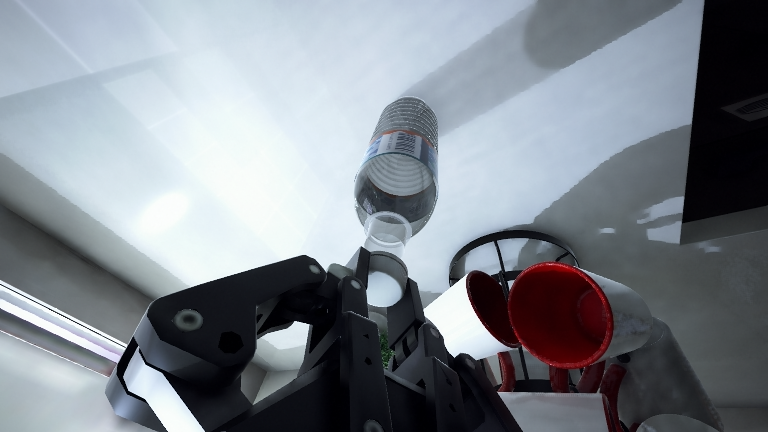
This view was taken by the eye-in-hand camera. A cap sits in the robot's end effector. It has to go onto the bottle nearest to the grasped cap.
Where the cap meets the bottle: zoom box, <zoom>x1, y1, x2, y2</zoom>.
<zoom>320, 170, 470, 320</zoom>
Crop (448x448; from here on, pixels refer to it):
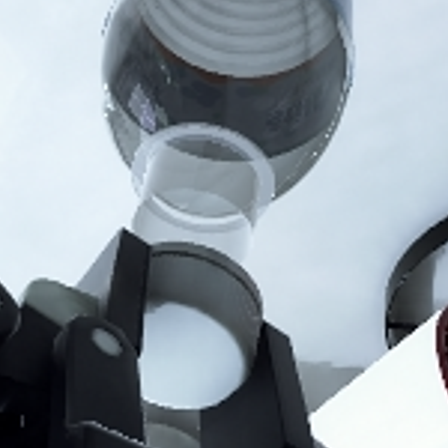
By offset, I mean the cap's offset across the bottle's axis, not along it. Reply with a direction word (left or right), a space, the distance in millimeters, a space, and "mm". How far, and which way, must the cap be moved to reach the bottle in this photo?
left 1.5 mm
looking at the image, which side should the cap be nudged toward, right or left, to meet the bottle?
left
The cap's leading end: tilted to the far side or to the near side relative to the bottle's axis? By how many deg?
7° to the far side
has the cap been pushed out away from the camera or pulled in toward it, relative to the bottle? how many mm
pushed out away from the camera, 4.1 mm
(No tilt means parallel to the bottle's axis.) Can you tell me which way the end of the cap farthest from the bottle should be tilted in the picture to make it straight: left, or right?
Right
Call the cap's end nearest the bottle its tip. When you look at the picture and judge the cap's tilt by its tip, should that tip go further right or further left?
The tip should go further left.
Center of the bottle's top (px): (201, 184)
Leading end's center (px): (186, 301)
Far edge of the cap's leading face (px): (175, 353)
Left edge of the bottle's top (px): (130, 170)
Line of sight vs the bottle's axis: 44°
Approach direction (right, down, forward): [0.15, -0.64, 0.76]
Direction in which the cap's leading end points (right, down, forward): [0.19, -0.52, 0.83]
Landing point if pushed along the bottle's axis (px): (206, 198)
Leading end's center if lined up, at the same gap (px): (181, 286)
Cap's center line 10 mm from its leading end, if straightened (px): (178, 343)
